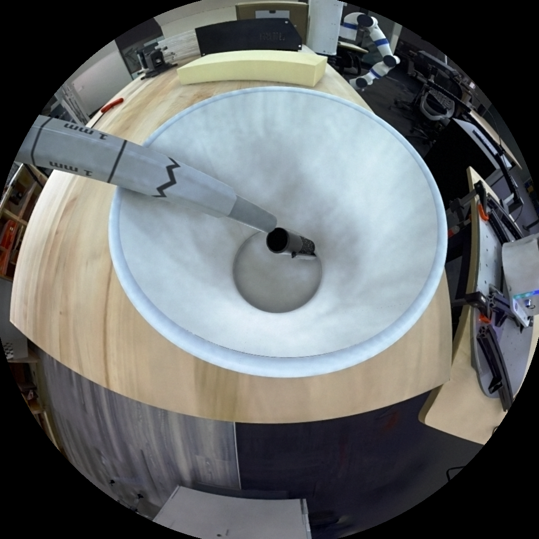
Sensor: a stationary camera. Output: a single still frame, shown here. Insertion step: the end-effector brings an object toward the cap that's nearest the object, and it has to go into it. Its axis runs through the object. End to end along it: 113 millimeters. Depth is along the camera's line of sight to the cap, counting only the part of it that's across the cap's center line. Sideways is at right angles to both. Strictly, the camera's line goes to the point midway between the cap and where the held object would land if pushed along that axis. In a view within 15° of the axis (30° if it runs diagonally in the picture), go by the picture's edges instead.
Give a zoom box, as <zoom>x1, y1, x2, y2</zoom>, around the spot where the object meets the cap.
<zoom>220, 180, 320, 280</zoom>
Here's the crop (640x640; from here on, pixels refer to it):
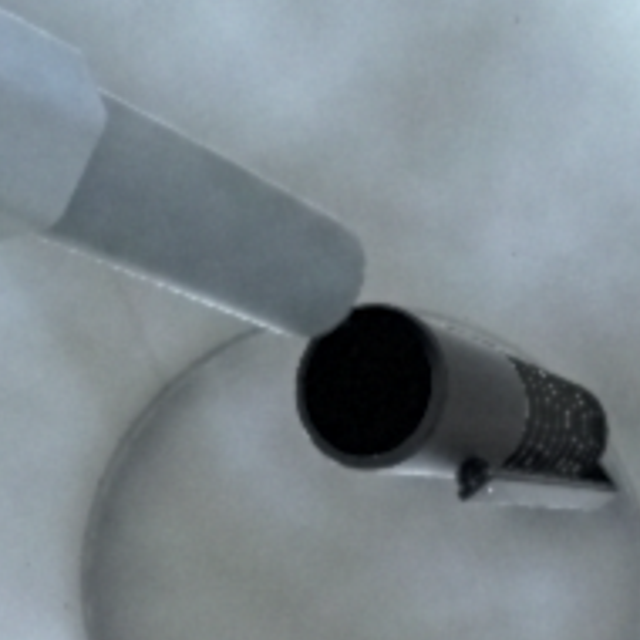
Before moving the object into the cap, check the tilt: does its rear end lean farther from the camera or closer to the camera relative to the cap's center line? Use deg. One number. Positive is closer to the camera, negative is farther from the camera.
-7
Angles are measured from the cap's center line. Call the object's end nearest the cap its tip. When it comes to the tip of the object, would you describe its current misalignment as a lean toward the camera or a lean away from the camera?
Toward
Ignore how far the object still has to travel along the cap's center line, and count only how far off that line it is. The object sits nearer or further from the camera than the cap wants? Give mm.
Further, 4 mm.
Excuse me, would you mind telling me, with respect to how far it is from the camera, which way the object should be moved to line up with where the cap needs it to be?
Nearer the camera
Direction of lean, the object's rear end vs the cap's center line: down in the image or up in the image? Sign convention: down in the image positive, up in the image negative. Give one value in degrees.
-4
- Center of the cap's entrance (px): (366, 385)
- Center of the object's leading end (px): (311, 276)
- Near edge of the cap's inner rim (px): (428, 406)
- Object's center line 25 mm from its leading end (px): (52, 156)
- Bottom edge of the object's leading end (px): (289, 336)
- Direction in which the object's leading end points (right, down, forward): [0.56, 0.08, 0.83]
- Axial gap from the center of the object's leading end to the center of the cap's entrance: 5 mm
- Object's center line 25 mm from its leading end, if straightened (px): (80, 196)
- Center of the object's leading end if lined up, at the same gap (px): (330, 377)
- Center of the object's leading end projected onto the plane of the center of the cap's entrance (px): (347, 289)
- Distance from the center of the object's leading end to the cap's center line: 7 mm
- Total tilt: 8°
